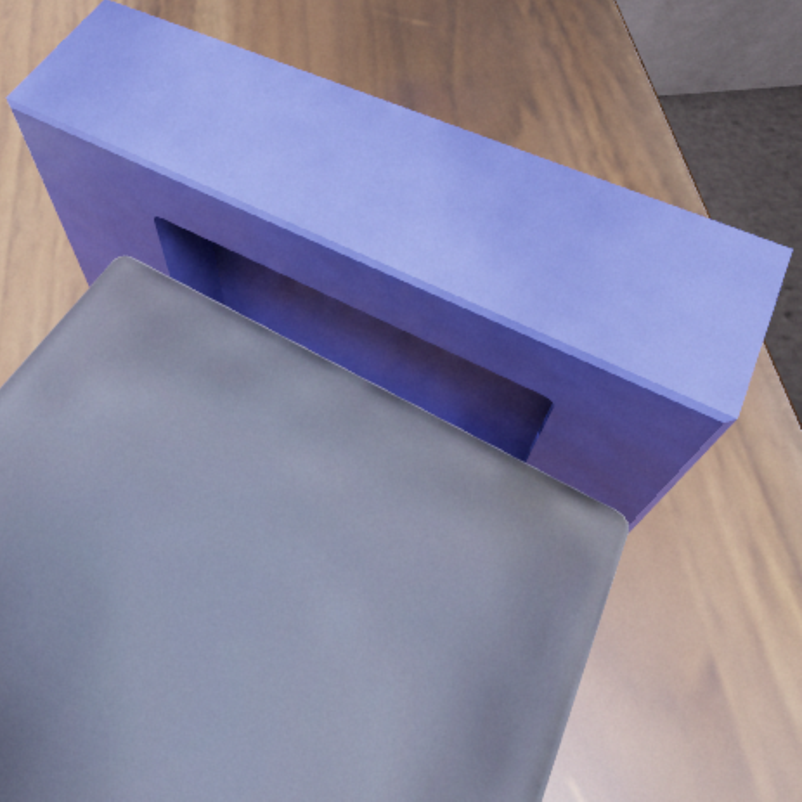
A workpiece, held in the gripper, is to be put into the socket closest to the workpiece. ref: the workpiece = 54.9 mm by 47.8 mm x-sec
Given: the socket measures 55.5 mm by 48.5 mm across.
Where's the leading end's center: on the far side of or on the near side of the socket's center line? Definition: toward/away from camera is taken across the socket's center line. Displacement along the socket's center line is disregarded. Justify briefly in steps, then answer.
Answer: Leading end at (326, 470), socket at (335, 385)
Gap along the axis ≈ 17.3 mm
Pushed straight in, it lands at (392, 355)
Its miss has a component of 54.8 px to the near side
Scale that way ≈ 3.0 px/mm
Offset = 54.8 / 3.0 = 18.3 mm
Final answer: near side
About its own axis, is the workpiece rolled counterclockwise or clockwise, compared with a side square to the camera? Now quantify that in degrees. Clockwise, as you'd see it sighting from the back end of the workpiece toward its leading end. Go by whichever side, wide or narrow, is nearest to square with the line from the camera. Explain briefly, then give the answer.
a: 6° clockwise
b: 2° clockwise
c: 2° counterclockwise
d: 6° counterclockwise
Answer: Across its leading end, its midline runs from (134, 362) to (551, 597)
Square to the camera, that would run from (134, 350) to (541, 604)
So it's rolled about 6° counterclockwise
Final answer: d
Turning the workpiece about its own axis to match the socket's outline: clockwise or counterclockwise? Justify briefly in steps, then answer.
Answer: Across its leading end, its midline runs from (134, 362) to (551, 597)
Matched to the socket, that would run from (136, 370) to (556, 591)
So it's rolled about 4° clockwise
Final answer: counterclockwise
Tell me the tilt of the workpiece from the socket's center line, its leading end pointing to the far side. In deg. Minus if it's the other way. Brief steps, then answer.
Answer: If it were straight, the workpiece would be seen about 73° from end-on
It's seen about 66° from end-on
Its back end leans 73 - 66 = 7° to the near side, so its leading end points to the far side
Final answer: 7
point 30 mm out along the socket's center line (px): (225, 568)
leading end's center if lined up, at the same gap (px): (275, 485)
